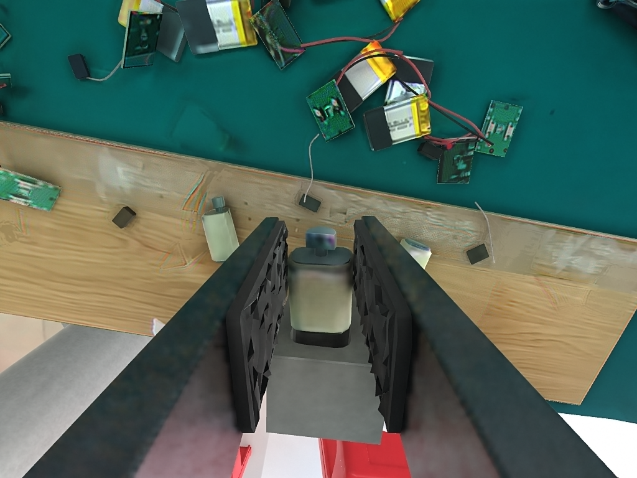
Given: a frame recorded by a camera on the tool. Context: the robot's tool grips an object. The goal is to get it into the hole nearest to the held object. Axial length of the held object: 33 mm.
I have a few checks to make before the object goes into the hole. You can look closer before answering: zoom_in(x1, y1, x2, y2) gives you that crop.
zoom_in(230, 210, 420, 400)
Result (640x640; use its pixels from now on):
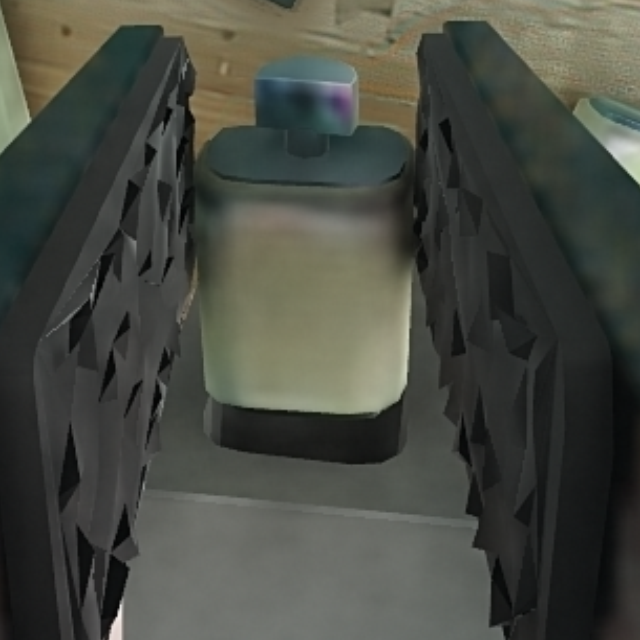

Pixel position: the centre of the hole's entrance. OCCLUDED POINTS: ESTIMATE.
(307, 415)

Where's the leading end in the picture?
(306, 381)

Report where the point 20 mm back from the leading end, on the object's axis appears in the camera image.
(305, 209)

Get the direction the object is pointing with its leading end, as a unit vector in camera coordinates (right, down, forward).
[0.01, 0.92, 0.40]

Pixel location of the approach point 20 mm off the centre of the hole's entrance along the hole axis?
(320, 243)

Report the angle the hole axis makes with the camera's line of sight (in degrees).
54

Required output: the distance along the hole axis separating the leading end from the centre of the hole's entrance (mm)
5.5

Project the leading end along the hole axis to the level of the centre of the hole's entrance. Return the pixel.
(303, 427)

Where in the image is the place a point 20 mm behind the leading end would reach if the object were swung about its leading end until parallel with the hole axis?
(320, 200)

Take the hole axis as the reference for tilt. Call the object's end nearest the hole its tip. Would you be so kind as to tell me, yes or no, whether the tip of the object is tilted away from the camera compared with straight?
Yes

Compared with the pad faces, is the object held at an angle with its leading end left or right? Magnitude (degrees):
1° left

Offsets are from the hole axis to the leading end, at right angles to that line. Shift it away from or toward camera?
Away

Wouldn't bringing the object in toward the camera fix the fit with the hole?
No

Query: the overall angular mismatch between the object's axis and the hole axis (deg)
7
